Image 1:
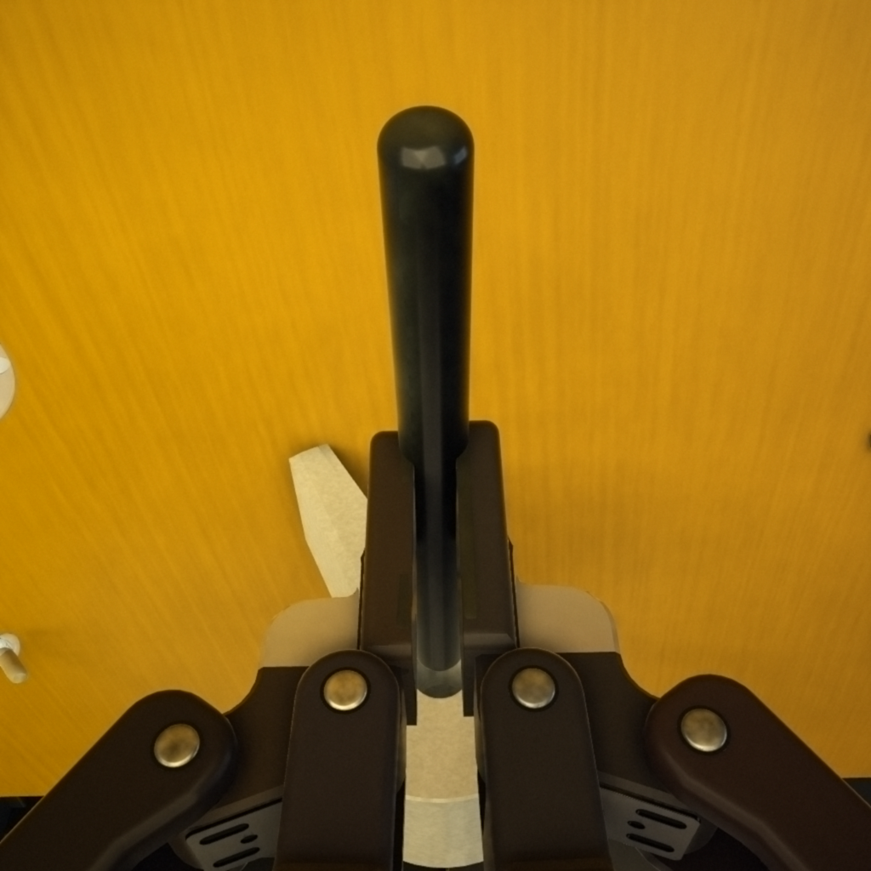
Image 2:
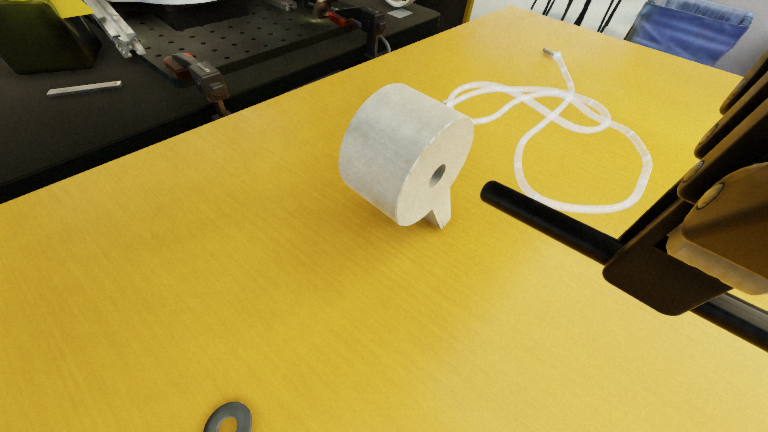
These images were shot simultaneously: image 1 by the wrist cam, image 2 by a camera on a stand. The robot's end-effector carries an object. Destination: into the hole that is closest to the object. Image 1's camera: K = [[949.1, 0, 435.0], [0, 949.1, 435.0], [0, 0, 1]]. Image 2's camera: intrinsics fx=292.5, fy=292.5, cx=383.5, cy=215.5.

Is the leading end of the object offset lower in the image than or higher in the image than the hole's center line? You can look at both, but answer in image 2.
Higher
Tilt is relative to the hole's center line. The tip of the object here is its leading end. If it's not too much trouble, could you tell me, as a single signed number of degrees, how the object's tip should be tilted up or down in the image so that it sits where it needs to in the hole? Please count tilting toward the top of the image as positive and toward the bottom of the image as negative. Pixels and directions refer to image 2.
+4°
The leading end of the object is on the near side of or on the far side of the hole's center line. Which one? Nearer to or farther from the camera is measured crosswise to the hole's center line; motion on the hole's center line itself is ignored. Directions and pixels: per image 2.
Near side
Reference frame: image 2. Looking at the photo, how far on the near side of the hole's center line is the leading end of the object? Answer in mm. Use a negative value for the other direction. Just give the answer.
+6
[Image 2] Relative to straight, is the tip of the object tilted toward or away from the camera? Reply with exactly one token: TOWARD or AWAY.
AWAY
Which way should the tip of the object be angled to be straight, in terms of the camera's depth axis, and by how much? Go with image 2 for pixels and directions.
Toward the camera, 5°
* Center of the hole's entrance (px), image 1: (440, 672)
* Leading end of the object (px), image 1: (439, 653)
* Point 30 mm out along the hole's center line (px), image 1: (436, 596)
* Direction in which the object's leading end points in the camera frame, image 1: [0.01, 0.61, 0.79]
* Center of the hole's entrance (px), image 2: (437, 176)
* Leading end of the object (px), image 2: (483, 188)
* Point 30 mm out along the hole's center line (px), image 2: (492, 210)
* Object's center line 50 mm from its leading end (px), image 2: (613, 254)
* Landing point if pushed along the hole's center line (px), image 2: (440, 162)
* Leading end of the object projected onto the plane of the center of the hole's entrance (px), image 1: (442, 707)
